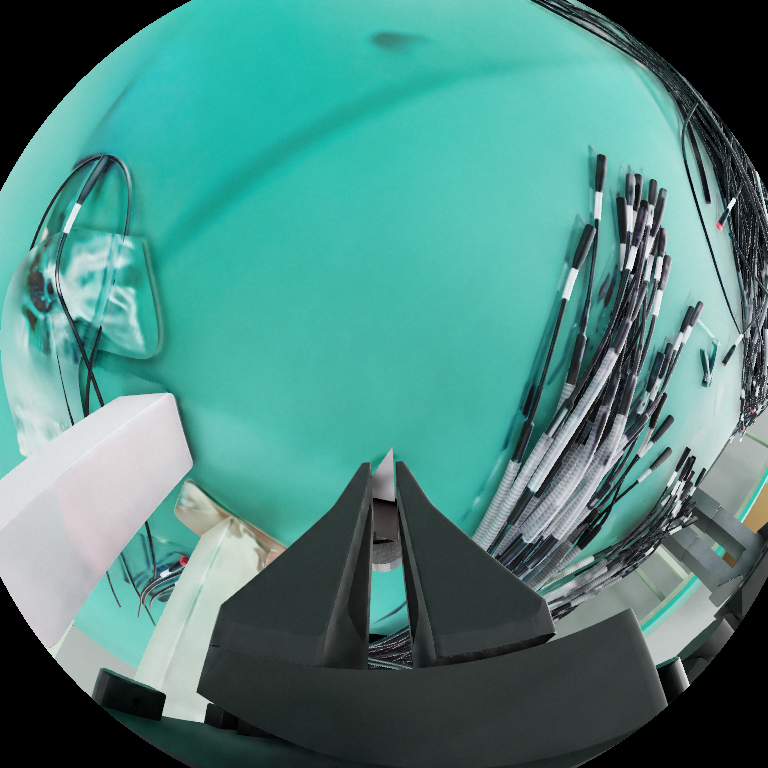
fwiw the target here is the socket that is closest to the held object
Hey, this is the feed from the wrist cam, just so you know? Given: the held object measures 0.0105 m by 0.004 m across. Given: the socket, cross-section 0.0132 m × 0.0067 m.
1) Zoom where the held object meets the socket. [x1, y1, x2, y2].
[340, 470, 440, 570]
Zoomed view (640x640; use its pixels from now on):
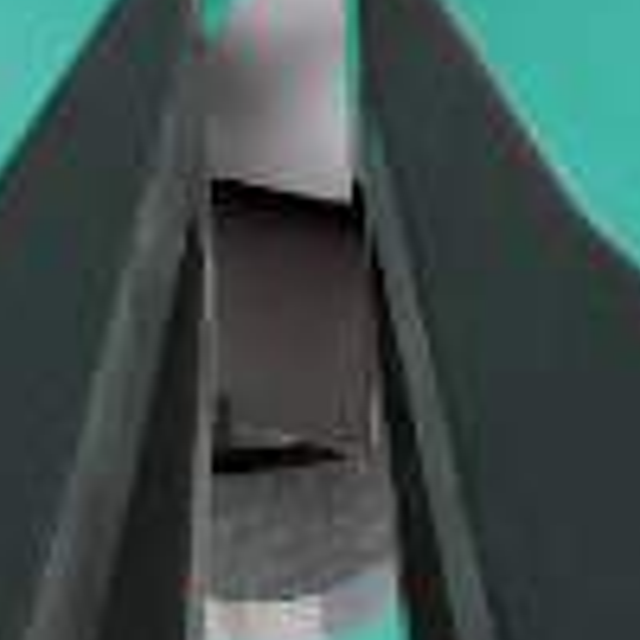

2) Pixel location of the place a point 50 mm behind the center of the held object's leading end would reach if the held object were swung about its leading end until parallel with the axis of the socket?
(277, 82)

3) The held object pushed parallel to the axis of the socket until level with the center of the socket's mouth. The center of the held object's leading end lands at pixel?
(309, 427)

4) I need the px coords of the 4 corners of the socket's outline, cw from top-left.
(163, 398), (342, 376), (355, 458), (172, 481)

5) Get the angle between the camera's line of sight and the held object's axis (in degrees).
25.3 degrees

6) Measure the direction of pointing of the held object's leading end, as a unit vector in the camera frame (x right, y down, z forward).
[0.05, 0.81, 0.58]

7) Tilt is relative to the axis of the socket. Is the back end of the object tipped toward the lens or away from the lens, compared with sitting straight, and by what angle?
Away from the lens, 4.8°

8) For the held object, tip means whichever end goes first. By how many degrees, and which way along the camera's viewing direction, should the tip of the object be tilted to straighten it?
4.8° away from the camera

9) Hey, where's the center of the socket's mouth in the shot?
(258, 429)

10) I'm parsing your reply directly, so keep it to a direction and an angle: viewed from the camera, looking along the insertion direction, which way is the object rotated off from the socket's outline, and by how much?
clockwise 23.0°

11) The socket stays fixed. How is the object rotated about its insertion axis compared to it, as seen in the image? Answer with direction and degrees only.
clockwise 23.0 degrees

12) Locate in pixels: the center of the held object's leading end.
(309, 423)

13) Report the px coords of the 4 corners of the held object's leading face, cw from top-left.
(248, 385), (386, 415), (372, 462), (232, 430)

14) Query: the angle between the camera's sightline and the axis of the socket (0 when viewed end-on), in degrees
20.5 degrees

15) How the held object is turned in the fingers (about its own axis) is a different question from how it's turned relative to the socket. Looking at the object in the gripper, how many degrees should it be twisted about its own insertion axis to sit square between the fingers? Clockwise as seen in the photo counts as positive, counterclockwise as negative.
-17.1°

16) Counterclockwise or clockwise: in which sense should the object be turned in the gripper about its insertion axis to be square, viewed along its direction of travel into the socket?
Counterclockwise
